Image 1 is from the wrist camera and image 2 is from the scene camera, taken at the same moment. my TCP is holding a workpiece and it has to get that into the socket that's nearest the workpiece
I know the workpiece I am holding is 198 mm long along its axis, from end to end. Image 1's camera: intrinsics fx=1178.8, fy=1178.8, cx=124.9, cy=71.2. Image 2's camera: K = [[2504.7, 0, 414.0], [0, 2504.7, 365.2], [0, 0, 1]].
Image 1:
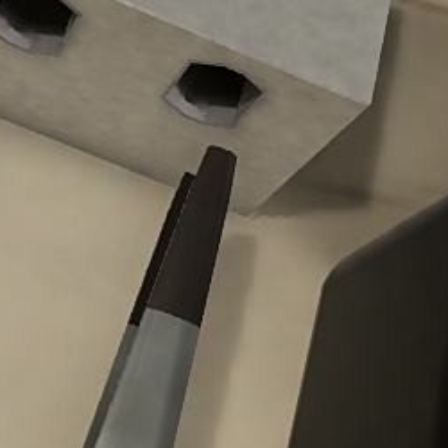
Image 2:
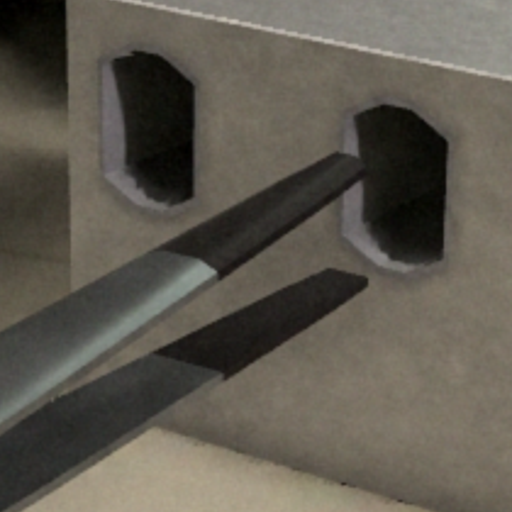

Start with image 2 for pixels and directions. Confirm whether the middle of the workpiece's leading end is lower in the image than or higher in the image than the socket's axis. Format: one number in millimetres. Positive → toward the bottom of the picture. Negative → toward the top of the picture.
1.1
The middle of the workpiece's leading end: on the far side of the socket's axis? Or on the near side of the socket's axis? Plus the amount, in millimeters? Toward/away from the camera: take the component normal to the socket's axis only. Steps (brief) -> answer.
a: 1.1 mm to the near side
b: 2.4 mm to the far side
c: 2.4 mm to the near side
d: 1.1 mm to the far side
Image 2: leading end at (347, 222), socket at (394, 188)
Image 1: leading end at (209, 165), socket at (212, 95)
Let g be the gap along the axis, d the offset away from image 2's camera, and s the offset downward in image 2
s ≈ 1.1 mm
In image 2 it looks 6.2 mm out along the axis: 0.59 g + 0.81 d = 6.2
In image 1 it looks 11.9 mm out along the axis: 0.85 g + 0.18 d + 0.5 s = 11.9
Solving: g = 13.9 mm, d = -2.4 mm
So: c
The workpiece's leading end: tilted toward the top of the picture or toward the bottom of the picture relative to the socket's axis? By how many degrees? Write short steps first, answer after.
Leading end at (347, 222)
50 mm back along its center line: (57, 392)
If it were straight, that would be at (57, 363)
The difference has a component of 26.4 px toward the bottom of the picture
At about 10.61 px/mm, that's 26.4 / 10.61 = 2.5 mm
Its tail end leans asin(2.5 / 50) = 3° that way, so its leading end points toward the top of the picture
So: 3° up
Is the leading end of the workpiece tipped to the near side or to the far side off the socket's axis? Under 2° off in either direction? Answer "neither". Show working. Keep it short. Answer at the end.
If it were straight, the workpiece would be seen about 37° from end-on
It's seen about 40° from end-on
Its tail end leans 40 - 37 = 3° to the far side, so its leading end points to the near side
So: near side
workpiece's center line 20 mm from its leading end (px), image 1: (179, 270)
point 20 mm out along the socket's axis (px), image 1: (186, 190)
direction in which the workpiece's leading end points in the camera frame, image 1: [0.29, -0.83, 0.48]
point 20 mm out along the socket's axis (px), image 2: (296, 235)
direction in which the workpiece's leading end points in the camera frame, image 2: [0.53, -0.37, 0.77]
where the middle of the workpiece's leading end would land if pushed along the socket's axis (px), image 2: (413, 189)
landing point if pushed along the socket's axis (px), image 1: (227, 99)
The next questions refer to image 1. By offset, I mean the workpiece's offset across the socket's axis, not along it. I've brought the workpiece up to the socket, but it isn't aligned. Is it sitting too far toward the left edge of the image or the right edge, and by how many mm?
The right edge, 2.7 mm
